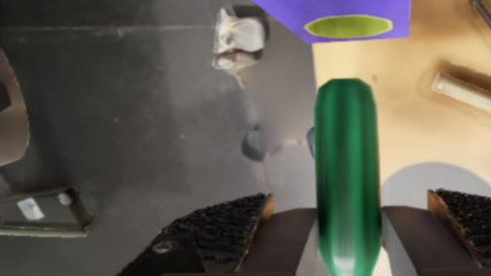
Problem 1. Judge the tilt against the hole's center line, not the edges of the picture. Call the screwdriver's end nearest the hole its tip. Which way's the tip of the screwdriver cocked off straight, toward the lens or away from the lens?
Toward
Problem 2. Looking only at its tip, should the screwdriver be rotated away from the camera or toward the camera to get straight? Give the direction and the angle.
Away from the camera, 8°
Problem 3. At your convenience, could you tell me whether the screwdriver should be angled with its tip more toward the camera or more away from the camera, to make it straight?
Away
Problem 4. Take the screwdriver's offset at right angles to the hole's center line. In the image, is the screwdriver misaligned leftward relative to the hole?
Yes
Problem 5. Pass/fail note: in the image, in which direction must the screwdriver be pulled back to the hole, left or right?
Right
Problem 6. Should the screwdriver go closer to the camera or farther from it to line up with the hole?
Closer
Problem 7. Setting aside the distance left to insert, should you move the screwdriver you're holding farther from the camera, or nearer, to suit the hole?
Nearer
